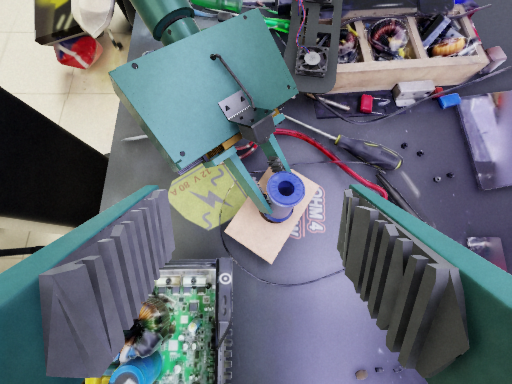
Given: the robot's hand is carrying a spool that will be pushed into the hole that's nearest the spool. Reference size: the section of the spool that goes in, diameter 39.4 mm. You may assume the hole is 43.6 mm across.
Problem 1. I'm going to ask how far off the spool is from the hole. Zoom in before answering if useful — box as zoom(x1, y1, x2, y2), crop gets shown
zoom(230, 160, 330, 260)
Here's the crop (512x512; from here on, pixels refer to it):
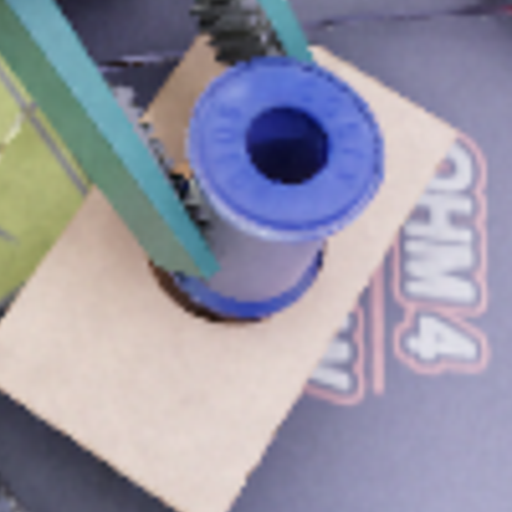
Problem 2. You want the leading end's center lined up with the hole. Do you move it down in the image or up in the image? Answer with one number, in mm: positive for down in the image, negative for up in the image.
-1.8
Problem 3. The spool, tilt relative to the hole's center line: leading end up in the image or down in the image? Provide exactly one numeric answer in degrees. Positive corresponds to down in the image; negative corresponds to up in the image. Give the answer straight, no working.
8.8
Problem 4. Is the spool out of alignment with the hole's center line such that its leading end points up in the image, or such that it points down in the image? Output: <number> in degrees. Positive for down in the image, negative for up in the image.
8.8
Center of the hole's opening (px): [232, 235]
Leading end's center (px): [242, 239]
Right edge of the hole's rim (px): [322, 235]
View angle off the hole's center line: 13.0°
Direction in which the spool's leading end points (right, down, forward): [-0.09, 0.41, 0.91]
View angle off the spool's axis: 23.2°
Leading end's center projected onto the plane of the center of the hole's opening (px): [240, 243]
